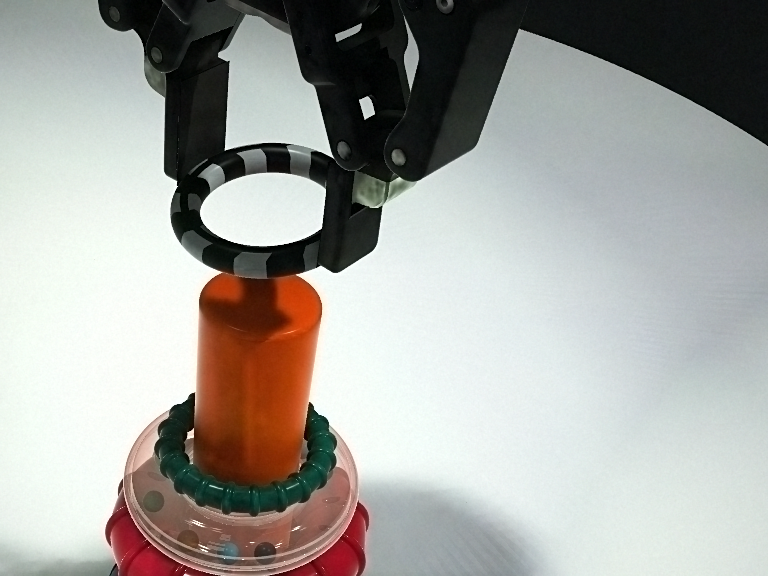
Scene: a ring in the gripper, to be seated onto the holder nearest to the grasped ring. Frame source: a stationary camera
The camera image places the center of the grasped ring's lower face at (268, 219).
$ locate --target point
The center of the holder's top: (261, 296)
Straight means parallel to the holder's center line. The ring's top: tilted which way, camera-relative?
Toward the camera.

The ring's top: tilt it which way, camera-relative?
Away from the camera.

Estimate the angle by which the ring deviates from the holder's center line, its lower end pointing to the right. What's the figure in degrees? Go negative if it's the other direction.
7

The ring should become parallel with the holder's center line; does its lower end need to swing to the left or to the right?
left

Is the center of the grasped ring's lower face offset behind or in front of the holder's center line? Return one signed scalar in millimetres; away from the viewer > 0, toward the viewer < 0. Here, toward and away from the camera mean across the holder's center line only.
0.7

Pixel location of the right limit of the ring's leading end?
(359, 220)

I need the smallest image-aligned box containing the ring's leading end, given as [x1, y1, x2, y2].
[176, 163, 358, 281]

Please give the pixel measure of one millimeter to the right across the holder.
3.1

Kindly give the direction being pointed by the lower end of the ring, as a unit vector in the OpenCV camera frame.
[-0.01, 0.73, 0.69]

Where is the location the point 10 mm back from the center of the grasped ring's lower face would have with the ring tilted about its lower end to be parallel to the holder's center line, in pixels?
(270, 192)

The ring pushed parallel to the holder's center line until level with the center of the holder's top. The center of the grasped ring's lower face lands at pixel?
(261, 295)
